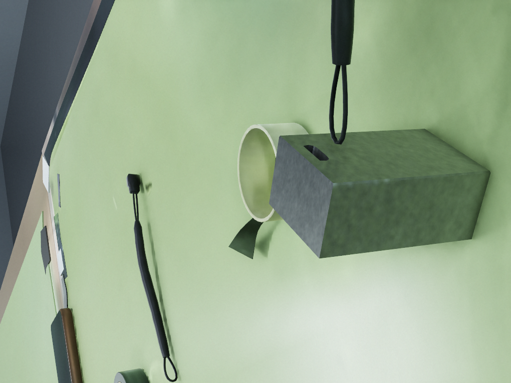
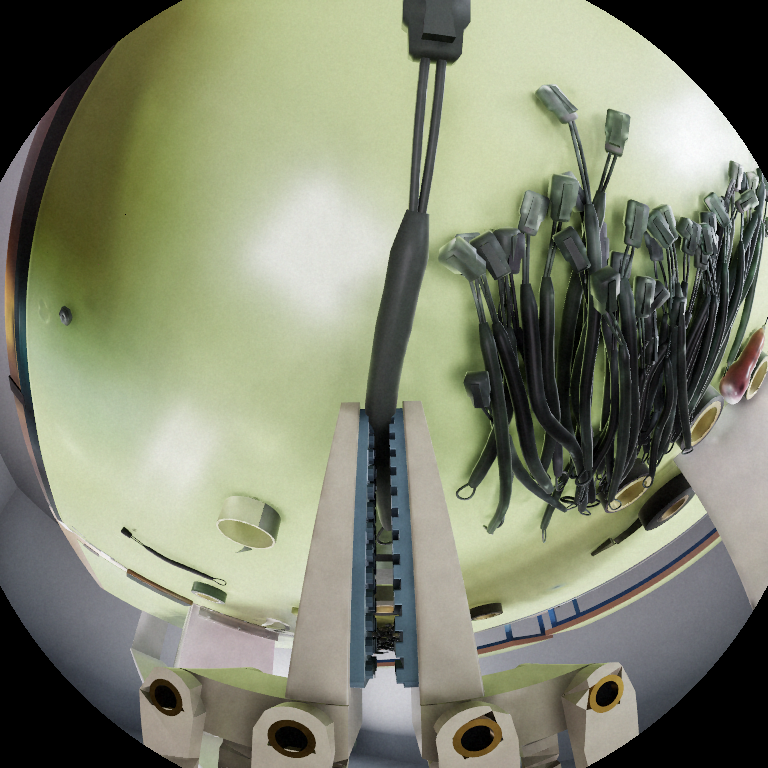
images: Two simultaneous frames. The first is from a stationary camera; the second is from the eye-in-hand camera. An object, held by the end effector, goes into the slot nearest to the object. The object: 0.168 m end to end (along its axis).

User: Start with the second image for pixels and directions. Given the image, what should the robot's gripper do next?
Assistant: Tilt the object's back end 6 degrees away from the camera, pivoting on its leading end. Shift the object 6.1 mm toward the camera. Then guide it straight in.

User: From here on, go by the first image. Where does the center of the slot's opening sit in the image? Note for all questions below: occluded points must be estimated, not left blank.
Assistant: (317, 152)

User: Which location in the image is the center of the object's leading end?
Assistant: (336, 144)

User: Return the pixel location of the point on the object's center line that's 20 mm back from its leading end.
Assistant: (341, 79)

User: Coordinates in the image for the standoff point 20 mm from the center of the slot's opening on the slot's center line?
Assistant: (328, 88)

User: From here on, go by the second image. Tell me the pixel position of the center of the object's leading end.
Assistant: (385, 543)

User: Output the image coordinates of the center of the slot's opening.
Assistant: (384, 557)

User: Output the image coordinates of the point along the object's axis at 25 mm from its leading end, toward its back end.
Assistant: (387, 523)

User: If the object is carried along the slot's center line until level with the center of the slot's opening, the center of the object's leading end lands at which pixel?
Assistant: (385, 546)

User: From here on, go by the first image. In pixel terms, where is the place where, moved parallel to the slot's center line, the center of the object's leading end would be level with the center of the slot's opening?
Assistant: (335, 152)
